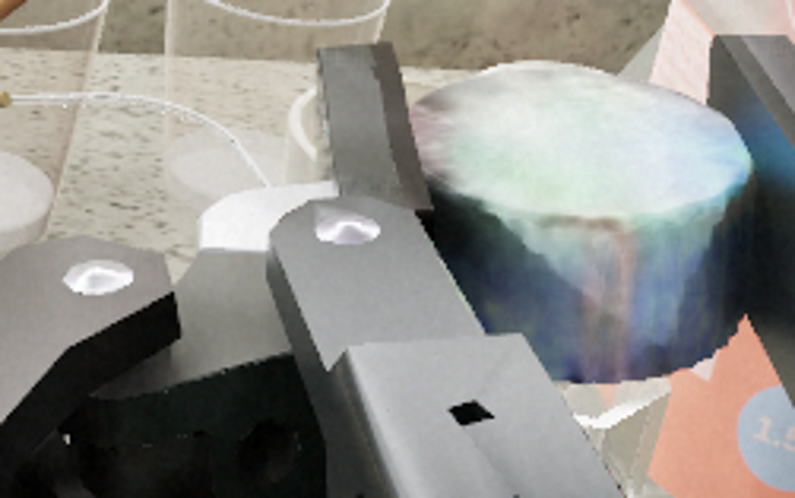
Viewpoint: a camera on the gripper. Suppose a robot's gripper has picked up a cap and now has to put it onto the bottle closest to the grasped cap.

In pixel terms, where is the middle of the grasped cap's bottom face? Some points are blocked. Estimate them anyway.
[561, 286]
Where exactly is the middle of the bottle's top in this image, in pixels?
[526, 336]
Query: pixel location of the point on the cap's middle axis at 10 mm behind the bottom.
[567, 193]
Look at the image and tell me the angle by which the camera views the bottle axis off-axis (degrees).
59°
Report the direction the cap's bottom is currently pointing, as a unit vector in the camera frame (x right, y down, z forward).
[0.02, 0.94, 0.35]
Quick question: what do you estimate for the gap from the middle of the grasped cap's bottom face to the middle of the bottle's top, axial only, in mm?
5 mm
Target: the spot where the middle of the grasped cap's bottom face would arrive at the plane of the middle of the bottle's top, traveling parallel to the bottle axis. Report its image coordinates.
[549, 333]
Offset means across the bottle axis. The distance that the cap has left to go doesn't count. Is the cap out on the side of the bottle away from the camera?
Yes
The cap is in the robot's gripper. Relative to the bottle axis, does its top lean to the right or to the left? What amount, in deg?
left, 10°
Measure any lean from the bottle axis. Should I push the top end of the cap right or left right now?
Right
